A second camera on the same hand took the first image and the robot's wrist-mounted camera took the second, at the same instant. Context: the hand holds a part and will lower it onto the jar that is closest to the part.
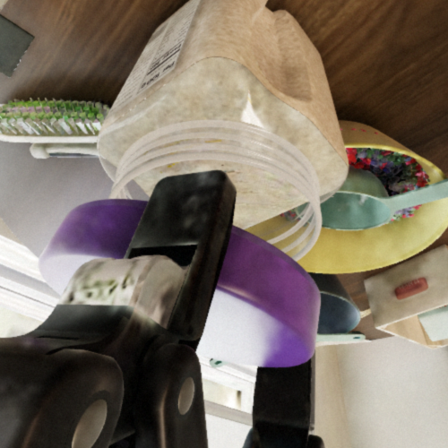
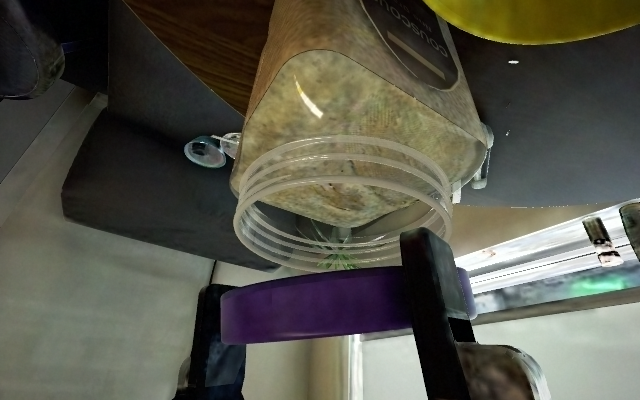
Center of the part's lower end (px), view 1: (188, 273)
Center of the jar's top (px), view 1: (214, 231)
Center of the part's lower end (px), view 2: (343, 288)
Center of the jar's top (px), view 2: (340, 240)
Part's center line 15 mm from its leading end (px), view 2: (348, 327)
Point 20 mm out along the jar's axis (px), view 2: (339, 288)
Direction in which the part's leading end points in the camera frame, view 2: [-0.09, -0.92, 0.38]
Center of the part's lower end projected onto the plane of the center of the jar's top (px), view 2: (343, 248)
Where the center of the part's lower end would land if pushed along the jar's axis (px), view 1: (195, 230)
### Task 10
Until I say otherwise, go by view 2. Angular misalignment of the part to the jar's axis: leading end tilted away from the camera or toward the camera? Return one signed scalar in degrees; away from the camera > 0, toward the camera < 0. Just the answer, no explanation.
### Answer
-10
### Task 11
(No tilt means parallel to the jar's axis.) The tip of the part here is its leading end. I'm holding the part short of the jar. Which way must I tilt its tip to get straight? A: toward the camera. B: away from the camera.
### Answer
B
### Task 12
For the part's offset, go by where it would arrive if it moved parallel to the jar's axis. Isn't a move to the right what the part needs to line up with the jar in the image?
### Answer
No
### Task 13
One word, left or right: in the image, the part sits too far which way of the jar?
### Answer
right
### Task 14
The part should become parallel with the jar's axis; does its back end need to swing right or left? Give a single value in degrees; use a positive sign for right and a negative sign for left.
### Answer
-7
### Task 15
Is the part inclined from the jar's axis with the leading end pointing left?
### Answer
Yes
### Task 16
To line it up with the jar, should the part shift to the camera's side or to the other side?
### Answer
the camera's side
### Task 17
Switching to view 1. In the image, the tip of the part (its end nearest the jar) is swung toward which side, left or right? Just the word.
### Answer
right
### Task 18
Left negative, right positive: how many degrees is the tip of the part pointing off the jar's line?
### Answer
11°
